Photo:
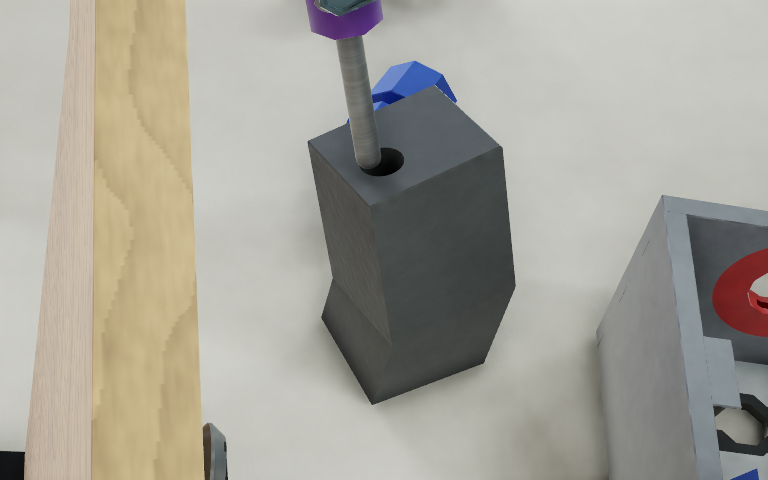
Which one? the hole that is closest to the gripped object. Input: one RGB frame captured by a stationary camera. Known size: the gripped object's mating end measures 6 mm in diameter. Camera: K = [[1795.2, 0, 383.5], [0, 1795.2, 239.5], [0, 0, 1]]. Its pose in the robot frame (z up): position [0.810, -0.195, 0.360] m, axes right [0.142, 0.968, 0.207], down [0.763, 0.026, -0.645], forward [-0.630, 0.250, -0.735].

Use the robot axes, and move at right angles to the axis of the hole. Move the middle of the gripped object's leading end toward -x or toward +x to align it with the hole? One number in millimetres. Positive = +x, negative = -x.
-2
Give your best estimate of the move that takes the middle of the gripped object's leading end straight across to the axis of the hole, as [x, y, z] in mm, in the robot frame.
[-2.1, 2.9, 0.5]
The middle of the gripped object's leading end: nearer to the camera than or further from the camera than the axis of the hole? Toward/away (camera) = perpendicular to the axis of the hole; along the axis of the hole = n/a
nearer
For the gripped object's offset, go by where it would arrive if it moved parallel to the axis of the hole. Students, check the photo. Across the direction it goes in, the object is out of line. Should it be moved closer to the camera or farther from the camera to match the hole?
Farther
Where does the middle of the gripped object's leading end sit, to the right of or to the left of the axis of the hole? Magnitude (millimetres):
left, 3 mm
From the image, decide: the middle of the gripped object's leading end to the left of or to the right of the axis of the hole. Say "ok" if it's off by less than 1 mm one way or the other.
left
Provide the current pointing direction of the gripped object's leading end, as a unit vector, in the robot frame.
[0.17, 0.30, -0.94]
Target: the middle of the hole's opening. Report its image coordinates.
(381, 161)
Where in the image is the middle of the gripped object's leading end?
(370, 166)
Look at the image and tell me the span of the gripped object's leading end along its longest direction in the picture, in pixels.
22 px
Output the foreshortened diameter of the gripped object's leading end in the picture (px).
14 px
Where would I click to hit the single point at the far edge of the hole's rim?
(379, 147)
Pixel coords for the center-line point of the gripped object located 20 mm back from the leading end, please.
(358, 98)
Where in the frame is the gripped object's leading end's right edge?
(380, 164)
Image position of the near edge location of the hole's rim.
(384, 176)
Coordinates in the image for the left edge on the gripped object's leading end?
(359, 167)
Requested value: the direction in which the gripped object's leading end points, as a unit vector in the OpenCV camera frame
[0.12, 0.75, 0.65]
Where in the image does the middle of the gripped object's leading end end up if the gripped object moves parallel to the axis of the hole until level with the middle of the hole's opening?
(370, 169)
